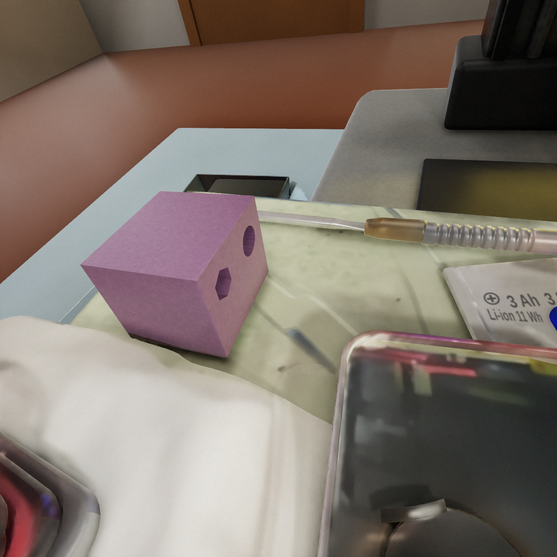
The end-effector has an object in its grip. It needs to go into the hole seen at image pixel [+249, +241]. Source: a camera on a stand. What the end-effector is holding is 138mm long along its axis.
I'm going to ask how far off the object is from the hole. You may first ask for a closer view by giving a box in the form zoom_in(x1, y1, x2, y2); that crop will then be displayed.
zoom_in(140, 30, 470, 360)
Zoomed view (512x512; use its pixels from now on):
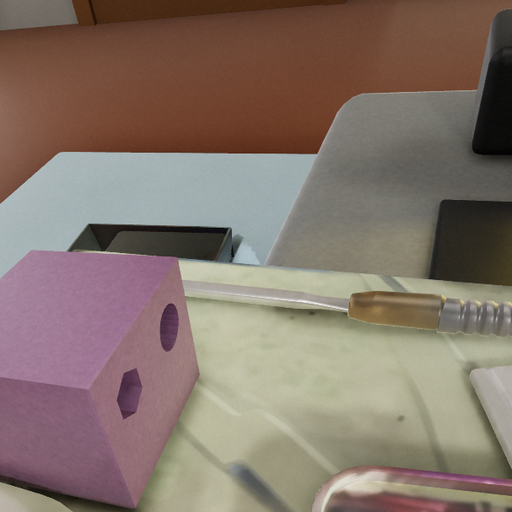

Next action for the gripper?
Move the object 8.9 mm toward the bottom of the picture and 7.2 mm to the near side. Then guide it straight in.
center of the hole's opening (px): (169, 327)
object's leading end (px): (349, 305)
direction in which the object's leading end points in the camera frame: [-0.94, -0.12, 0.31]
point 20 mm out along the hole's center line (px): (246, 334)
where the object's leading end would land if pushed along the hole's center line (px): (182, 293)
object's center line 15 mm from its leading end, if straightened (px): (416, 310)
